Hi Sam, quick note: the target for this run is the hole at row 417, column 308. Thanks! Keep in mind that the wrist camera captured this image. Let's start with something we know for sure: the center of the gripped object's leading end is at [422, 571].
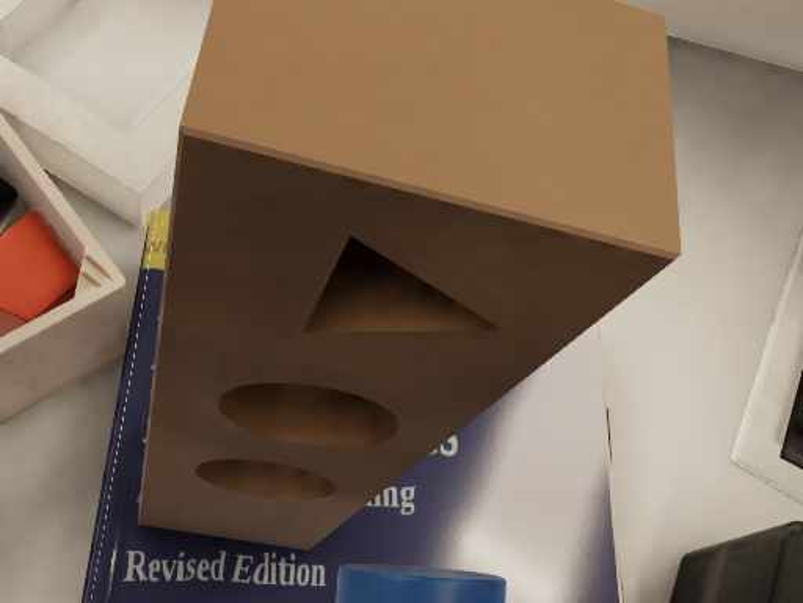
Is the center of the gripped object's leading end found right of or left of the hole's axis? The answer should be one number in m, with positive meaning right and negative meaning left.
+0.0236

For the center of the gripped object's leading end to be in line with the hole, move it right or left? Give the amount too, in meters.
left, 0.0236 m

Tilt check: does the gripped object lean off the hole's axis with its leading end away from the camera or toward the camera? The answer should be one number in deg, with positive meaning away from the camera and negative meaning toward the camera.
-13

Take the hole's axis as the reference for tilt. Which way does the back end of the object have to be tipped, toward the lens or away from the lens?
Toward the lens
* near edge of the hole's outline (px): [305, 384]
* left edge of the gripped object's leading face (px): [338, 565]
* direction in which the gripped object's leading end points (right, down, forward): [0.07, -0.97, 0.25]
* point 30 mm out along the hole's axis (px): [283, 585]

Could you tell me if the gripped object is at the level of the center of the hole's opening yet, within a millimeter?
no
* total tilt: 13°
